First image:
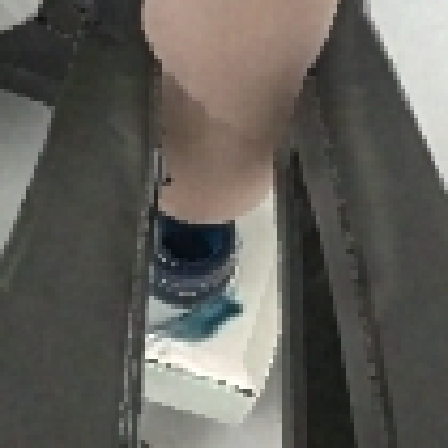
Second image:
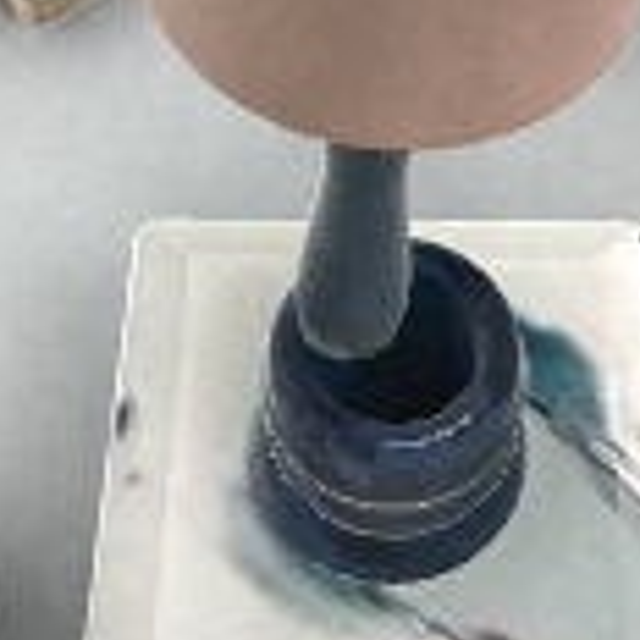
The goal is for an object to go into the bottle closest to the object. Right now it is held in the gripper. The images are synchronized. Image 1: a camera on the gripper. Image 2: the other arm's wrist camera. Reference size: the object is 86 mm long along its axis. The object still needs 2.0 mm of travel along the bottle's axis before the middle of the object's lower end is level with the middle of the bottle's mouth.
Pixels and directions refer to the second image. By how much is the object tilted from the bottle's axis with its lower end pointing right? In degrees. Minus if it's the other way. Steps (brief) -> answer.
Lower end at (347, 325)
20 mm back along its center line: (380, 44)
If it were straight, that would be at (338, 47)
The difference has a component of 41.6 px right
At about 30.09 px/mm, that's 41.6 / 30.09 = 1.4 mm
Its tail end leans asin(1.4 / 20) = 4° that way, so its lower end points left
Final answer: -4
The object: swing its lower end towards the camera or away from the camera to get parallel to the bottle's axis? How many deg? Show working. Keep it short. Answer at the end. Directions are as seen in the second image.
Lower end at (347, 325)
20 mm back along its center line: (380, 44)
If it were straight, that would be at (338, 47)
The difference has a component of 3.7 px away from the camera
At about 23.98 px/mm, that's 3.7 / 23.98 = 0.2 mm
Its tail end leans asin(0.2 / 20) = 1° that way, so its lower end points towards the camera
Final answer: away, 1 degree
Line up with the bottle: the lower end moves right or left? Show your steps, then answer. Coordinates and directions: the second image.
Lower end at (347, 325), bottle at (394, 337)
Gap along the axis ≈ 2.0 mm
Pushed straight in, it lands at (348, 345)
Its miss has a component of 46.4 px left
Scale that way ≈ 22.46 px/mm
Offset = 46.4 / 22.46 = 2.1 mm
Final answer: right
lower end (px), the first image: (193, 210)
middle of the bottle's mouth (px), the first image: (191, 231)
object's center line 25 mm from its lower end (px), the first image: (206, 152)
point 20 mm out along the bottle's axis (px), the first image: (202, 177)
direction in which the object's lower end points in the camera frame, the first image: [-0.05, 0.45, 0.89]
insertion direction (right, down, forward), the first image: [-0.06, 0.51, 0.86]
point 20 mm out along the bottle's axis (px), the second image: (399, 73)
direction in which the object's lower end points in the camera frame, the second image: [-0.09, 0.62, 0.78]
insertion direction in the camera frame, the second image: [-0.02, 0.61, 0.79]
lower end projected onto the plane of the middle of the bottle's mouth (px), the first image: (192, 215)
